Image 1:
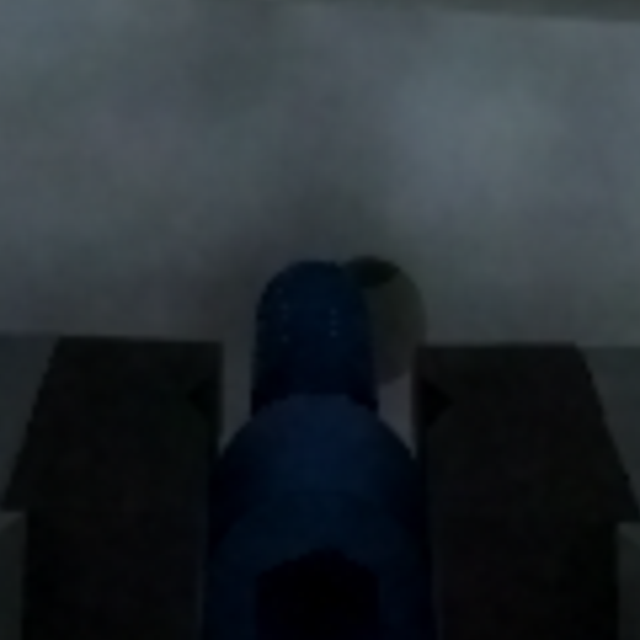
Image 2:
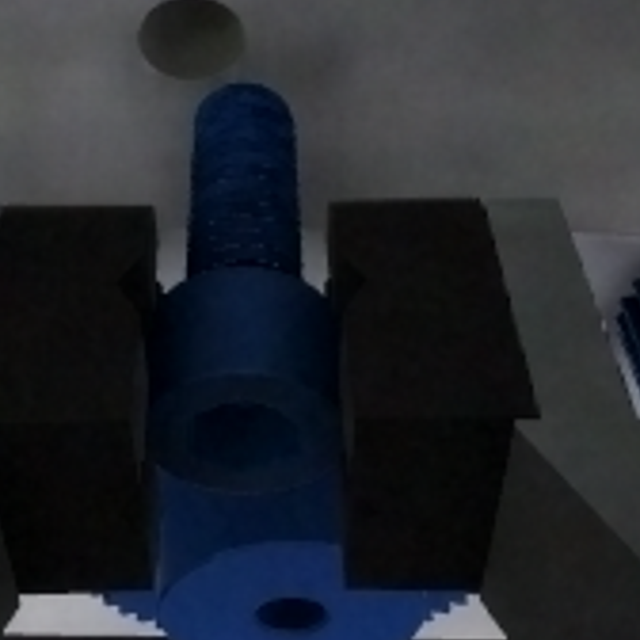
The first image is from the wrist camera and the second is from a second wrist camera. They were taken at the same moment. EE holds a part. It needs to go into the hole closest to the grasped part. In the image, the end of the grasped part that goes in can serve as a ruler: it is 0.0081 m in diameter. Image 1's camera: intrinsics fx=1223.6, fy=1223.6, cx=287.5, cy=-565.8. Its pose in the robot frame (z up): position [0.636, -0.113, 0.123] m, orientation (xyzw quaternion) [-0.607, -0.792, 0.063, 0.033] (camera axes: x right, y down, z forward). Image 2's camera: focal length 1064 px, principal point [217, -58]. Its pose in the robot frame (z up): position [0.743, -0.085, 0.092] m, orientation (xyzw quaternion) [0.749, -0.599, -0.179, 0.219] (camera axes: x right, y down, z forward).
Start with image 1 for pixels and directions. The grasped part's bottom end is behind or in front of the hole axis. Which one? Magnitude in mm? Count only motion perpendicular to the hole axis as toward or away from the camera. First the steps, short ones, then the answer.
Image 1: leading end at [312, 316], hole at [368, 322]
Image 2: leading end at [244, 121], hole at [191, 40]
Let g be the gap along the axis, d the offset away from image 1's camera, and s the offset to the right in image 1
s ≈ -4.2 mm
In image 1 it looks -0.5 mm out along the axis: 0.47 g + 0.88 d + 0.03 s = -0.5
In image 2 it looks 6.4 mm out along the axis: 0.62 g - 0.78 d + 0.09 s = 6.4
Solving: g = 6.2 mm, d = -3.7 mm
Answer: In front, 3.7 mm

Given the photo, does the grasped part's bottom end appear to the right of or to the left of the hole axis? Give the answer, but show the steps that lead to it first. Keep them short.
Leading end at [312, 316], hole at [368, 322]
Gap along the axis ≈ 6.2 mm
Pushed straight in, it lands at [312, 270]
Its miss has a component of 53.7 px to the left
Scale that way ≈ 12.94 px/mm
Offset = 53.7 / 12.94 = 4.1 mm
Answer: Left

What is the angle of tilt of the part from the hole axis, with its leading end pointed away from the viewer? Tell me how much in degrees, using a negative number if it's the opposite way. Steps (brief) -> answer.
Leading end at [312, 316]
20 mm back along its center line: [316, 517]
If it were straight, that would be at [310, 520]
The difference has a component of 3.3 px toward the viewer
At about 19.78 px/mm, that's 3.3 / 19.78 = 0.2 mm
Its tail end leans asin(0.2 / 20) = 1° that way, so its leading end points away from the viewer
Answer: +1
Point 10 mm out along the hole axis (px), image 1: [374, 406]
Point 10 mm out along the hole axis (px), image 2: [188, 120]
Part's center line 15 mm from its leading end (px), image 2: [244, 268]
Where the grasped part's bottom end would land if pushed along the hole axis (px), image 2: [243, 72]

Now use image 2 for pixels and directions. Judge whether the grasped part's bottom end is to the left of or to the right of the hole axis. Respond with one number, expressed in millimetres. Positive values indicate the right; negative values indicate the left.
+4.4
